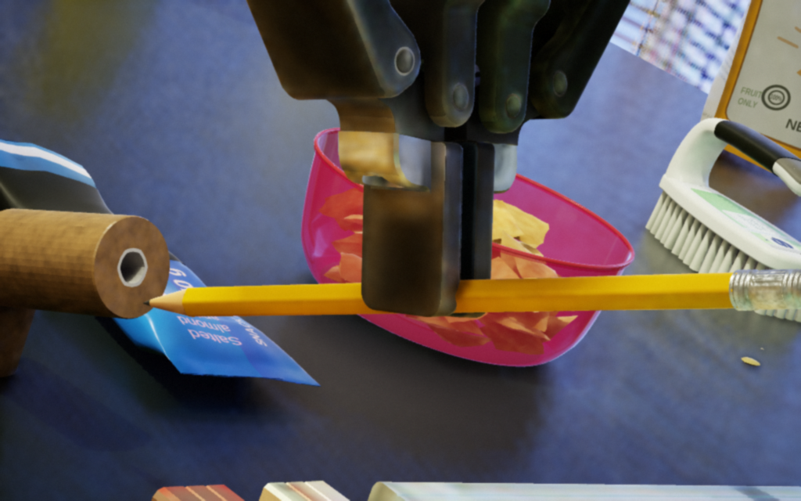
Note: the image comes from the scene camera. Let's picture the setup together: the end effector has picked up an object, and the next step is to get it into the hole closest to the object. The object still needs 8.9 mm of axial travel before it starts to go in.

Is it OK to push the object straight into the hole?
No. Tilt the object's tail end 5° down in the image, pivoting on its leading end. Shift the object 8 mm up in the image and 4 mm farther from the camera. Then guide it straight in.
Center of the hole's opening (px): (132, 267)
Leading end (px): (143, 303)
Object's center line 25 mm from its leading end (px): (217, 301)
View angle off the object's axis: 43°
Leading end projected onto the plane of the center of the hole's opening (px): (118, 300)
